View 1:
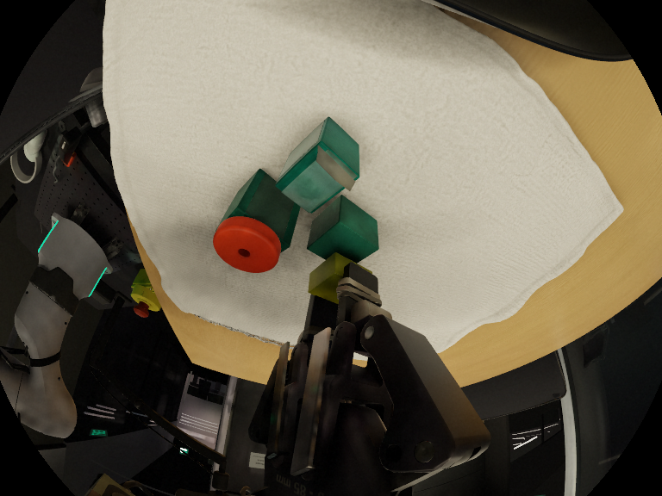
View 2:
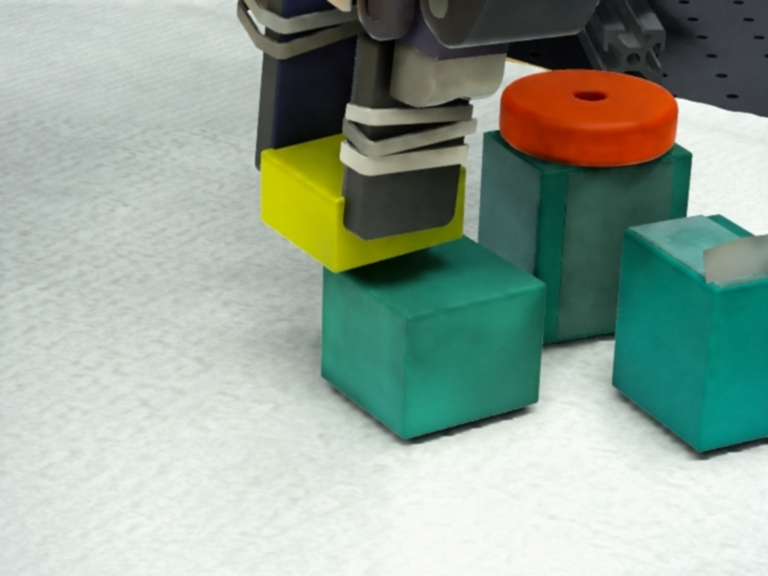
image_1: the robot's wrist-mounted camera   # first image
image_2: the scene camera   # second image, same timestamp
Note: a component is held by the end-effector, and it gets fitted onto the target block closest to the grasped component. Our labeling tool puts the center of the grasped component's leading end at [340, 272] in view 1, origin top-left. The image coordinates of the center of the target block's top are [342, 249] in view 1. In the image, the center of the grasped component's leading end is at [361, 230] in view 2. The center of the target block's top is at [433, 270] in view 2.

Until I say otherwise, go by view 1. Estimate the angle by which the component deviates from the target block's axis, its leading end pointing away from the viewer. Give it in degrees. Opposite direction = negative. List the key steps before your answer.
Leading end at [340, 272]
10 mm back along its center line: [340, 285]
If it were straight, that would be at [339, 285]
The difference has a component of 0.2 px toward the viewer
At about 0.9 px/mm, that's 0.2 / 0.9 = 0.2 mm
Its back end leans asin(0.2 / 10) = 1° that way, so its leading end points away from the viewer
So: 1
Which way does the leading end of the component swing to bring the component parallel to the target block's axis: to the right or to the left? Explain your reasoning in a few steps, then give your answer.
Leading end at [340, 272]
10 mm back along its center line: [340, 285]
If it were straight, that would be at [339, 285]
The difference has a component of 1.0 px to the right
At about 1.68 px/mm, that's 1.0 / 1.68 = 0.6 mm
Its back end leans asin(0.6 / 10) = 3° that way, so its leading end points to the left
So: Right
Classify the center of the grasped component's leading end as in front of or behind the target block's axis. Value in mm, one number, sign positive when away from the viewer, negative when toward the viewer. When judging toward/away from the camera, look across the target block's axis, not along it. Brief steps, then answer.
View 1: leading end at [340, 272], target block at [342, 249]
View 2: leading end at [361, 230], target block at [433, 270]
Let g be the gap along the axis, d the offset away from view 1's camera, and s the offset to the right in view 1
s ≈ 0.1 mm
In view 1 it looks 14.2 mm out along the axis: 0.75 g + 0.66 d = 14.2
In view 2 it looks -14.2 mm across the axis (right is positive): -0.96 d - 0.29 s = -14.2
Solving: g = 5.9 mm, d = 14.8 mm
So: 14.8
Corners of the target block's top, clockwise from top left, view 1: [305, 249], [339, 221], [380, 249], [345, 271]
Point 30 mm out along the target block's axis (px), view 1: [339, 293]
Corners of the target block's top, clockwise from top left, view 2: [320, 257], [457, 228], [549, 283], [408, 316]
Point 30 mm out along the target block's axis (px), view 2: [440, 121]
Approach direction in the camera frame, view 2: [-0.03, 0.91, 0.40]
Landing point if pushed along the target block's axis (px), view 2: [360, 258]
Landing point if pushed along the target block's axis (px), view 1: [341, 264]
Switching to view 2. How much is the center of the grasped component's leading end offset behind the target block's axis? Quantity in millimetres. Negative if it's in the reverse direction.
4.5
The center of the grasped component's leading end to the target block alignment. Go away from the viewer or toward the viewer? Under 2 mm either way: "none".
Toward
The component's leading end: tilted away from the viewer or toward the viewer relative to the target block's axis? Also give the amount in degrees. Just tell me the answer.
Away, 3°
